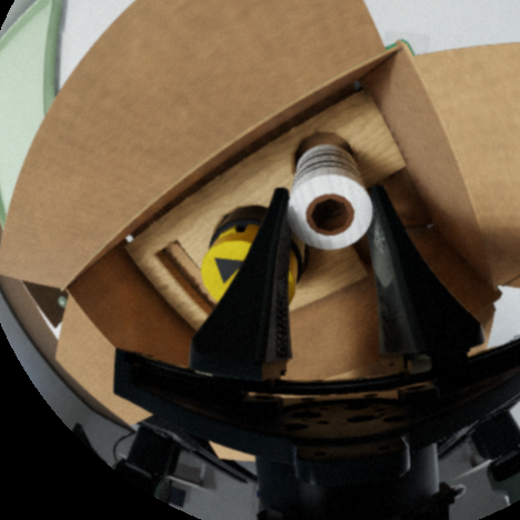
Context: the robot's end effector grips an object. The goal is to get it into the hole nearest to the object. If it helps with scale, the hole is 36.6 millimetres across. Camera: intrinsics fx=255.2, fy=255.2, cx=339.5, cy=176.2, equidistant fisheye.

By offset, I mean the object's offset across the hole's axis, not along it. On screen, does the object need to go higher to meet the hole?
Yes
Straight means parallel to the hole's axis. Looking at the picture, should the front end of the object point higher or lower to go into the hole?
lower
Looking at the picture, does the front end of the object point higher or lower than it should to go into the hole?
higher
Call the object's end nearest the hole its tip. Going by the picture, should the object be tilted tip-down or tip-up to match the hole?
tip-down
